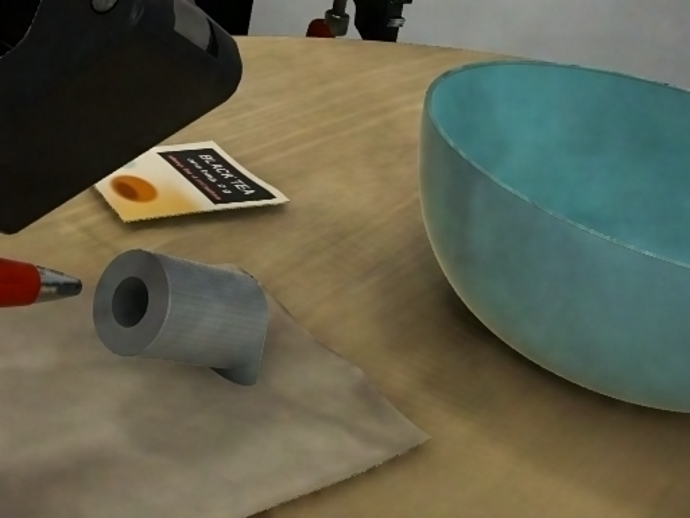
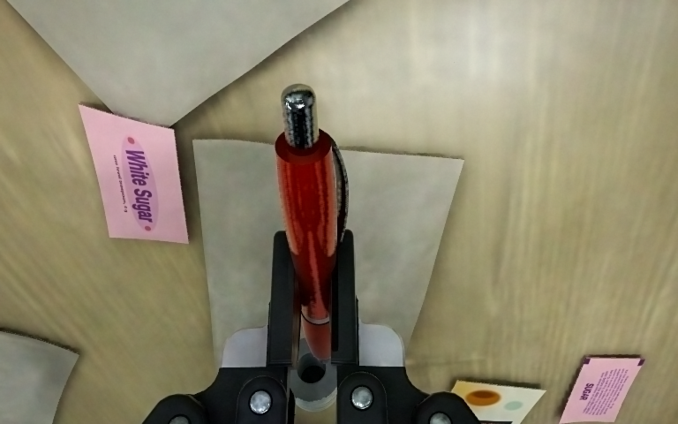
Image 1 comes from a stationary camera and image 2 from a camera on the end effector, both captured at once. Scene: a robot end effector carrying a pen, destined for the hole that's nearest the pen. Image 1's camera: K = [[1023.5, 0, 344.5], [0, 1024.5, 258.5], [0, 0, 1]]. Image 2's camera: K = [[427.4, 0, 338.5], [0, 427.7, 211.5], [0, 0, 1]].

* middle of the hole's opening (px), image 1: [129, 301]
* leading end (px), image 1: [78, 286]
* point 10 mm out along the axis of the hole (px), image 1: [100, 296]
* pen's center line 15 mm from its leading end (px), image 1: [27, 284]
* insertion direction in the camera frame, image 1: [0.56, 0.17, 0.81]
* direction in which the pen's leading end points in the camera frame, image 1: [0.60, 0.06, 0.80]
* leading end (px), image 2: [324, 359]
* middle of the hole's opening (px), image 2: [311, 367]
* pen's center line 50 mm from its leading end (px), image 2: [319, 309]
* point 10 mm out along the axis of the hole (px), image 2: [310, 363]
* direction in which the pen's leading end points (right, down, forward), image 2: [0.01, 0.61, 0.79]
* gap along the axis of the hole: 12.5 mm
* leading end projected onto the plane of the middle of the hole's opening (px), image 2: [325, 365]
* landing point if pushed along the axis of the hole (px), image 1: [114, 293]

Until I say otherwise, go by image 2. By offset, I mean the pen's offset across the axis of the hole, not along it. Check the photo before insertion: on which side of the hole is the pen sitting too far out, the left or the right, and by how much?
The right, 6.2 mm

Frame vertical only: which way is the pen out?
Toward the top

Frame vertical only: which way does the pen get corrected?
Toward the bottom

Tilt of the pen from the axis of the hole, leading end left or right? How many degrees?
right, 1°

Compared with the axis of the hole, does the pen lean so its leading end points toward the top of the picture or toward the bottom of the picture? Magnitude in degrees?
down, 6°

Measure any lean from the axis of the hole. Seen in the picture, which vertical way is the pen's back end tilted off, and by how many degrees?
Up, 6°
